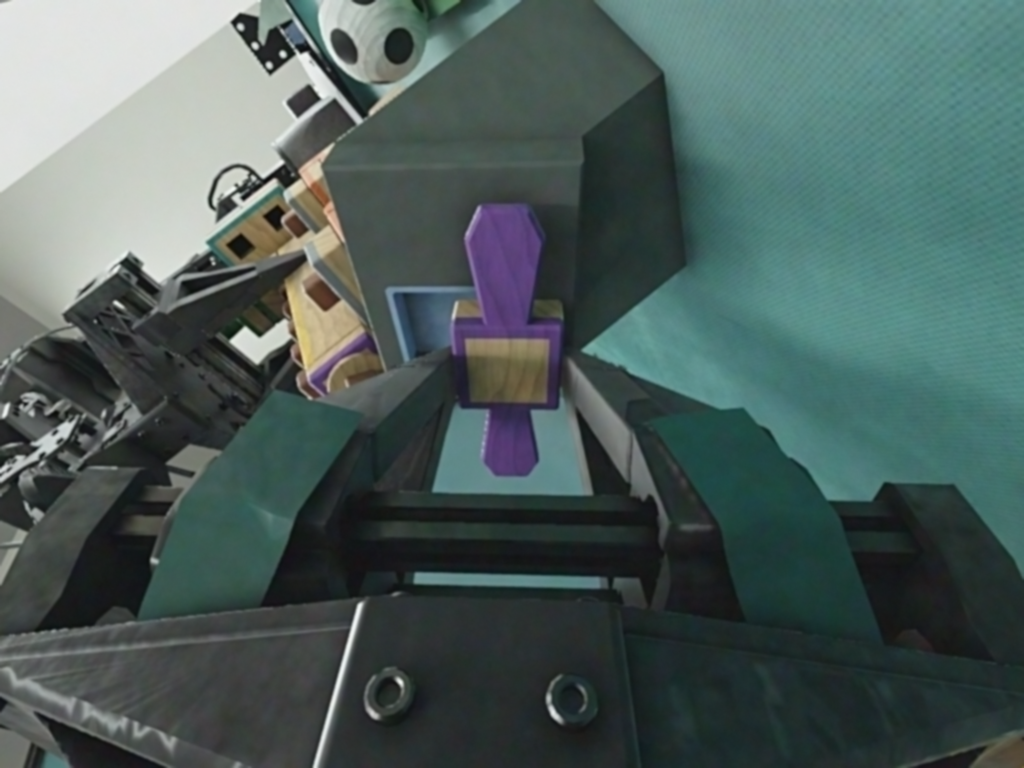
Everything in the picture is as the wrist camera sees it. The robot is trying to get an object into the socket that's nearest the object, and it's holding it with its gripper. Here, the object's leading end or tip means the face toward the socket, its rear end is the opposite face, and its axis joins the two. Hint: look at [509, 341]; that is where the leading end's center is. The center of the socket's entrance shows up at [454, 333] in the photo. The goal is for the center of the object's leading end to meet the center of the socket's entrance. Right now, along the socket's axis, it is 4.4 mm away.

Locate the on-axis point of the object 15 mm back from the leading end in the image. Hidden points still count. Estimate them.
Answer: [507, 370]
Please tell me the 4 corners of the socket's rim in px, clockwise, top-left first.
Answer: [391, 291], [503, 291], [508, 370], [412, 370]
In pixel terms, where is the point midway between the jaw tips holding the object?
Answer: [510, 345]
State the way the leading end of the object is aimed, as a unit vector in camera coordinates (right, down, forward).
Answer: [0.03, -0.63, 0.77]
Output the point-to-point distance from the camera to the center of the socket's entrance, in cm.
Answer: 17.2 cm
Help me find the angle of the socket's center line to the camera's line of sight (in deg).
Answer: 42.9°
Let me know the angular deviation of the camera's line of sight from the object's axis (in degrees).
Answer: 34.6°
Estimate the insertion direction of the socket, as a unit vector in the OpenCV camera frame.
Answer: [0.05, -0.74, 0.68]
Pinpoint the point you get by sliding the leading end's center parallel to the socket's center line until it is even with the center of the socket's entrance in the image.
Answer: [510, 332]
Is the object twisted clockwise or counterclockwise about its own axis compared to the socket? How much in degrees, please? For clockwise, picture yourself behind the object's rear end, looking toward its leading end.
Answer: Clockwise, 1.4°
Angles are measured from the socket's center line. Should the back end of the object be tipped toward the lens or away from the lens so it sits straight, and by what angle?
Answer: Away from the lens, 8.3°
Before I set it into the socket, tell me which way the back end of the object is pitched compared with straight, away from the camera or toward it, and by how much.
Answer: Toward the camera by 8.3°
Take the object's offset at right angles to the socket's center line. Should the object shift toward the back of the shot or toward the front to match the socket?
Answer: Toward the back
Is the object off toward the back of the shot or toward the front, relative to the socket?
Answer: Toward the front
